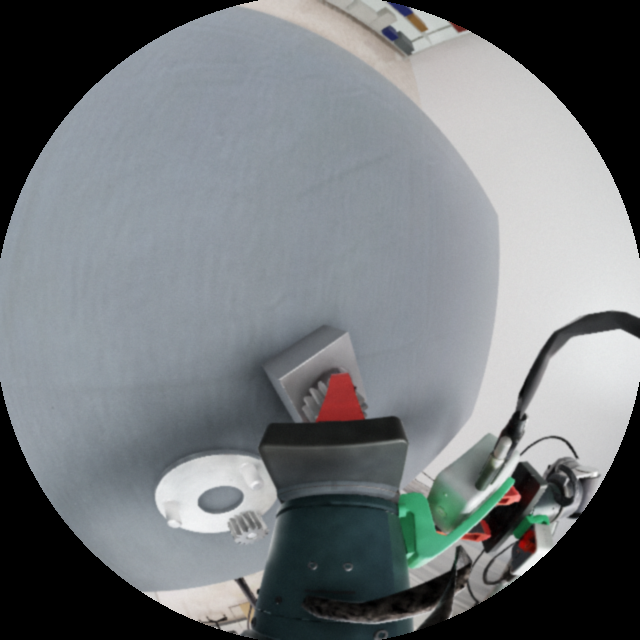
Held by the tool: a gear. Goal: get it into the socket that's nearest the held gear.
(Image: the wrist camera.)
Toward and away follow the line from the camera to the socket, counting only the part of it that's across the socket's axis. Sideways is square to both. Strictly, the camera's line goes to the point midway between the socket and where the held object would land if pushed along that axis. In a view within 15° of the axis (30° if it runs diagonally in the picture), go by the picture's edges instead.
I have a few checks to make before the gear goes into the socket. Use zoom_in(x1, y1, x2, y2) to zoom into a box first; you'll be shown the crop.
zoom_in(260, 350, 370, 460)
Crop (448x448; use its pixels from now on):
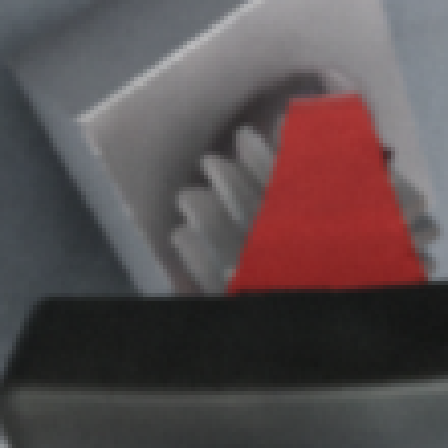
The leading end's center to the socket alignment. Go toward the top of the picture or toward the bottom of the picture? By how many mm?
6.7 mm up
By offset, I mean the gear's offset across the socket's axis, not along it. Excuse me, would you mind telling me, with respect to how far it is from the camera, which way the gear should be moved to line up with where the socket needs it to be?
Farther from the camera
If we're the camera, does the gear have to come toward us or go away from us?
away from us
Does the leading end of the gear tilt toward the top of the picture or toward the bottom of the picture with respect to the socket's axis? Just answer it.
Up
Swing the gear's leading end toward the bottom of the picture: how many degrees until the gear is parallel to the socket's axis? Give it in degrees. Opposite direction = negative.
11
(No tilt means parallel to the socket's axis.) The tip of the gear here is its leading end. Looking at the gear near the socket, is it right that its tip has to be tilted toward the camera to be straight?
Yes
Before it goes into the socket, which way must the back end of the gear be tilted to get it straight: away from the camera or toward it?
The back end must be tilted 9° away from the camera.
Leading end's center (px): (277, 209)
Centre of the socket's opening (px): (290, 177)
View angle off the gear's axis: 41°
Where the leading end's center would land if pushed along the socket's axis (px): (247, 188)
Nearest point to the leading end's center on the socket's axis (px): (320, 196)
